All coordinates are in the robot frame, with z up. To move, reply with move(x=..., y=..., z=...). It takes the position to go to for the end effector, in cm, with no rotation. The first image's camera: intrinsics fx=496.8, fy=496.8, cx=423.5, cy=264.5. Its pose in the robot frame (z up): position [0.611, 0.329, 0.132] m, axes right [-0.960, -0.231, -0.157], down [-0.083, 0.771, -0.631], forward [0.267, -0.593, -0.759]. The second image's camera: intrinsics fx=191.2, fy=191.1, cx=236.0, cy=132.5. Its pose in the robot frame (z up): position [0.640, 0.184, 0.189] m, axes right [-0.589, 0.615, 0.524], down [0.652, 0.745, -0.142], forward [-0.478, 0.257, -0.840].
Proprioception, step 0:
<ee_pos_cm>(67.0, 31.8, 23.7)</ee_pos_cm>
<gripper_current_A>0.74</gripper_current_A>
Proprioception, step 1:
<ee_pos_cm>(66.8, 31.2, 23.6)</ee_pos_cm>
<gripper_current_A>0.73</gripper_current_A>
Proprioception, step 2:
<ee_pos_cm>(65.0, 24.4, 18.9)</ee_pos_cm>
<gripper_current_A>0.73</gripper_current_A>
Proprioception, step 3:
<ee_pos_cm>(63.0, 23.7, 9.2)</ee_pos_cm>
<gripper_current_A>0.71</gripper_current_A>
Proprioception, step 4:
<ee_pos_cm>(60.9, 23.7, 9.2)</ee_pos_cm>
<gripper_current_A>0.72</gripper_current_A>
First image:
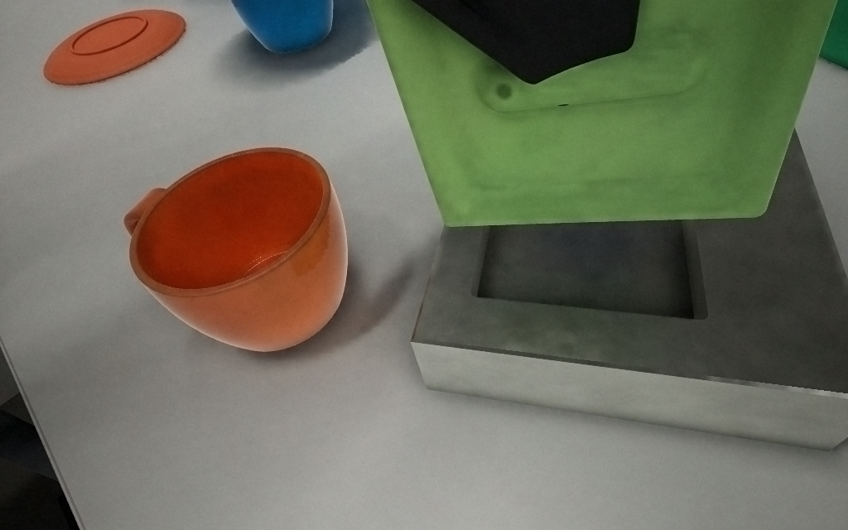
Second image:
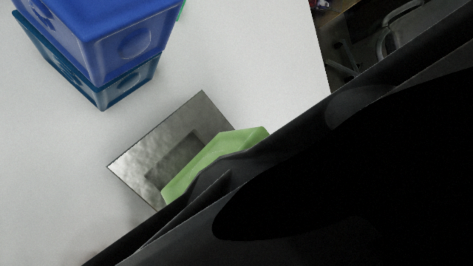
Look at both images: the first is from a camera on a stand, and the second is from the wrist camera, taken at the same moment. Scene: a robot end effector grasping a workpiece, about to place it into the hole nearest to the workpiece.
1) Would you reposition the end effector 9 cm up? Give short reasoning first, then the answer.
Now at (60.9, 23.7, 9.2)
Move by (0.0, 0.0, 9.0)
x: 60.9 + 0.0 = 60.9
y: 23.7 + 0.0 = 23.7
z: 9.2 + 9.0 = 18.2
=> move(x=60.9, y=23.7, z=18.2)

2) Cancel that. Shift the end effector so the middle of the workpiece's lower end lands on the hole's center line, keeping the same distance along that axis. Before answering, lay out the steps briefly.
Now at (60.9, 23.7, 9.2)
Move by (-0.2, -0.9, 0.0)
x: 60.9 - 0.2 = 60.7
y: 23.7 - 0.9 = 22.8
z: 9.2 + 0.0 = 9.2
=> move(x=60.7, y=22.8, z=9.2)
